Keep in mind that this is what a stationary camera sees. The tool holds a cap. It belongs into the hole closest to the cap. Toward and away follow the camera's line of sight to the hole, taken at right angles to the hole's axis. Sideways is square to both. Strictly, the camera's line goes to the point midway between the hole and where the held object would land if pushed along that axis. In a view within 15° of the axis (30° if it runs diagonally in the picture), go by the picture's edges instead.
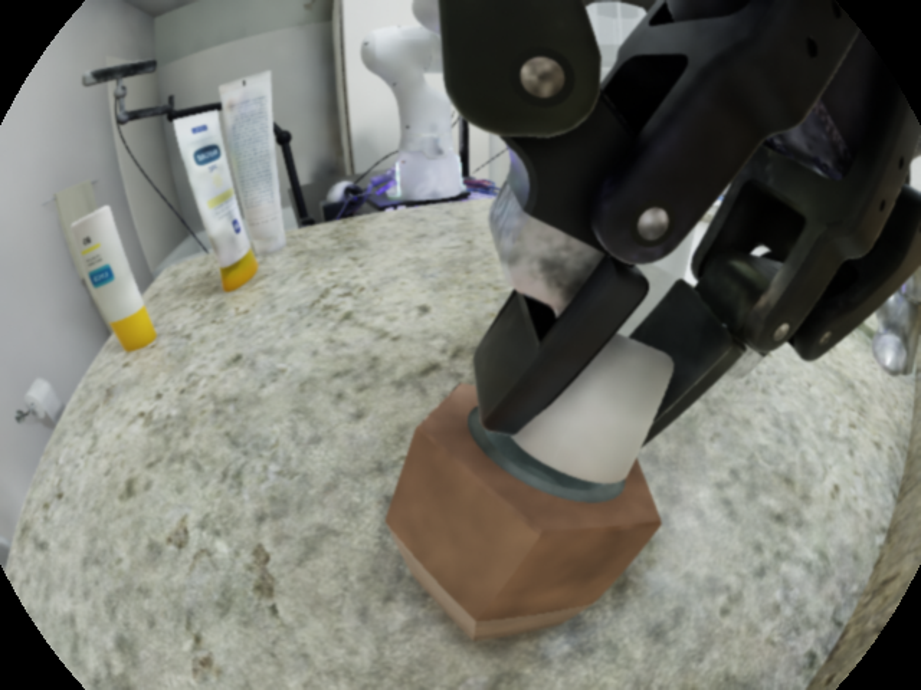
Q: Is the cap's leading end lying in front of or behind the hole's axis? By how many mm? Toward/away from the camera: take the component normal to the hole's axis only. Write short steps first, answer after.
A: Leading end at (568, 447), hole at (549, 445)
Gap along the axis ≈ 2.8 mm
Pushed straight in, it lands at (562, 458)
Its miss has a component of 6.5 px toward the viewer
Scale that way ≈ 1.99 px/mm
Offset = 6.5 / 1.99 = 3.3 mm
=> 3.3 mm in front
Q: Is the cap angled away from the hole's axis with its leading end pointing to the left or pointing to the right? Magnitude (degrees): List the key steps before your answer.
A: Leading end at (568, 447)
20 mm back along its center line: (607, 354)
If it were straight, that would be at (612, 357)
The difference has a component of 4.9 px to the left
At about 5.23 px/mm, that's 4.9 / 5.23 = 0.9 mm
Its back end leans asin(0.9 / 20) = 3° that way, so its leading end points to the right
=> 3° right
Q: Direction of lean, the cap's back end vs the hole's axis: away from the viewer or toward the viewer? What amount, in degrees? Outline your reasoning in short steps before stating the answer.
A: Leading end at (568, 447)
20 mm back along its center line: (607, 354)
If it were straight, that would be at (612, 357)
The difference has a component of 0.9 px away from the viewer
At about 0.65 px/mm, that's 0.9 / 0.65 = 1.4 mm
Its back end leans asin(1.4 / 20) = 4° that way, so its leading end points toward the viewer
=> 4° away
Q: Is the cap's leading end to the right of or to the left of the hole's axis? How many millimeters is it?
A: 3.7 mm right
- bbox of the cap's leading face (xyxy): [506, 418, 626, 484]
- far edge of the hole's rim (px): (561, 424)
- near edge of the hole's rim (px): (531, 474)
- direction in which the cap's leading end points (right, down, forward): [-0.32, 0.93, 0.17]
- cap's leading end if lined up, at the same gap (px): (555, 434)
